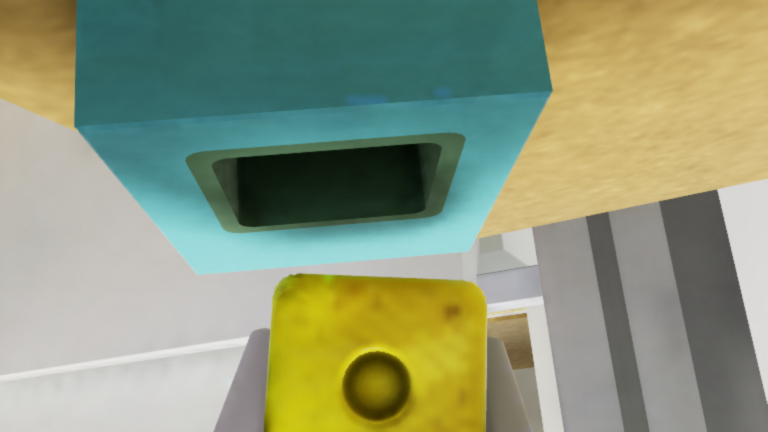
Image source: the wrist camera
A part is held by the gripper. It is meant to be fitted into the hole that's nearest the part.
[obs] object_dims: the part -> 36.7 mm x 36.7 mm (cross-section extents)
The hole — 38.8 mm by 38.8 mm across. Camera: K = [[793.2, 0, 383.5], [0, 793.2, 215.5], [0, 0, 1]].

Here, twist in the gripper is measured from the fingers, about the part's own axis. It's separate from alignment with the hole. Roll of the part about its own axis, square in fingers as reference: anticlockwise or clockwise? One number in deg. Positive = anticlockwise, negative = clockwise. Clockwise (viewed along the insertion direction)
1
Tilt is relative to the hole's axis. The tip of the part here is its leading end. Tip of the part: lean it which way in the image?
Left
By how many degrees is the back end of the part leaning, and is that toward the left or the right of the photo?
8°, toward the left.
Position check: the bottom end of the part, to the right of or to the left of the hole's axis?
right
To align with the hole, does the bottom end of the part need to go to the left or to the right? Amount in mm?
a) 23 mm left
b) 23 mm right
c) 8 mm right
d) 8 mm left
d
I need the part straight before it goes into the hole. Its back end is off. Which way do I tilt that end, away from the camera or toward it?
Toward the camera.
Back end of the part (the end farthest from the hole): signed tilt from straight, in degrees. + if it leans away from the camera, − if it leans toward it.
6°
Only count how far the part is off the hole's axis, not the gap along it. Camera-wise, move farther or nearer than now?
Nearer
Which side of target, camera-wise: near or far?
Far.
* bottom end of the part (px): (379, 287)
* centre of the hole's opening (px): (330, 189)
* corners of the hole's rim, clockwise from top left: (208, 159), (443, 141), (424, 212), (241, 228)
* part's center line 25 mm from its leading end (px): (374, 422)
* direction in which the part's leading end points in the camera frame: [0.04, -0.98, 0.21]
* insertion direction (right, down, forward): [-0.10, -0.95, 0.30]
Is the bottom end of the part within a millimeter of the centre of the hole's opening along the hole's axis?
no
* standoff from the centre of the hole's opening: 18 mm
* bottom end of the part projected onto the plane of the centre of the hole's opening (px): (371, 199)
